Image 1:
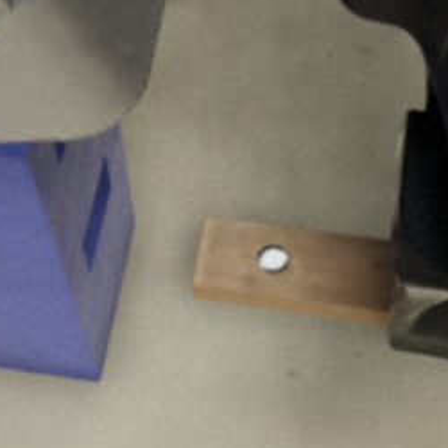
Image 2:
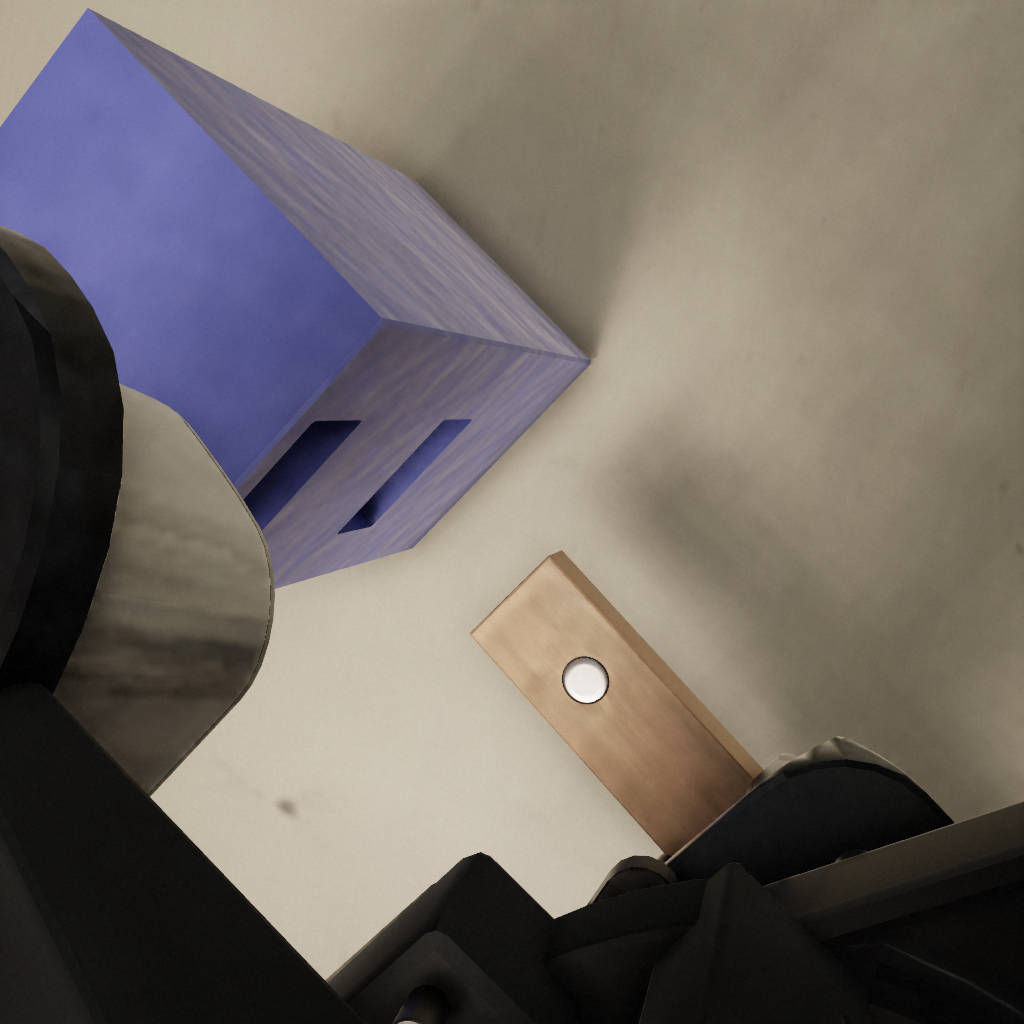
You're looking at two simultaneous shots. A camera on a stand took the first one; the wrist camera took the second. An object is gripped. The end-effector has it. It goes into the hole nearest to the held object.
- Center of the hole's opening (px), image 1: (97, 215)
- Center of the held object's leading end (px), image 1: (197, 256)
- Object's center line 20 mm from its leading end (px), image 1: (285, 268)
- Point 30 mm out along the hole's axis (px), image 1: (232, 232)
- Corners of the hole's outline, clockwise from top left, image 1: (105, 154), (111, 187), (90, 275), (82, 246)
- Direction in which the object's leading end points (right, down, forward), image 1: [-0.98, -0.15, 0.10]
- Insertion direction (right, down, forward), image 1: [-0.98, -0.14, 0.10]
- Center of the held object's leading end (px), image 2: (515, 591)
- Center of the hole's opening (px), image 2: (405, 475)
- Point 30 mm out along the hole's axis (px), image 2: (544, 625)
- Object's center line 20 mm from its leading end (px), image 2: (605, 690)
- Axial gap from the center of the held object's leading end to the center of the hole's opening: 23 mm
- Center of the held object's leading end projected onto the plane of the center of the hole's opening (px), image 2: (415, 483)
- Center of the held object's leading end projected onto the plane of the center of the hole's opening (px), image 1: (100, 243)
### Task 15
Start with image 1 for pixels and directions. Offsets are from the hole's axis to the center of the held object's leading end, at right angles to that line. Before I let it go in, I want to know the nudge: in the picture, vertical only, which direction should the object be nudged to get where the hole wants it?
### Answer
Up
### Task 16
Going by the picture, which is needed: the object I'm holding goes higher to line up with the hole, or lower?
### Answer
higher
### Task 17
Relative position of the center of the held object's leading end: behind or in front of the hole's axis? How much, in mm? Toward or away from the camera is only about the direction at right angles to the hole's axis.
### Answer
6 mm behind
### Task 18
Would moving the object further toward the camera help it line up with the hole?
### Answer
Yes
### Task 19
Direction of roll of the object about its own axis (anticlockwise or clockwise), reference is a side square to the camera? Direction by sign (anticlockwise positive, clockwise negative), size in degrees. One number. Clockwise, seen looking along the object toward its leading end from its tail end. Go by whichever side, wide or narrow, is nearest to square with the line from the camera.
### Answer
-28
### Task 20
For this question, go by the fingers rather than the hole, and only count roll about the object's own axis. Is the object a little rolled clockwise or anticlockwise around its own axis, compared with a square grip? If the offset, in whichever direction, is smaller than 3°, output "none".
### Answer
none
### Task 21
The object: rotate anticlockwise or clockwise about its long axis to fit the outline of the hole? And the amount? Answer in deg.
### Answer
1° clockwise
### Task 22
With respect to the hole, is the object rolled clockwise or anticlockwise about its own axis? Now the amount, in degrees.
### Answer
1° anticlockwise
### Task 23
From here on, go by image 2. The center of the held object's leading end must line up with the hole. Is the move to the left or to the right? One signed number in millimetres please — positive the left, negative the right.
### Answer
0
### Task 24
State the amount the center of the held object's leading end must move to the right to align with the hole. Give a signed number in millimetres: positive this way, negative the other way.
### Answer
0
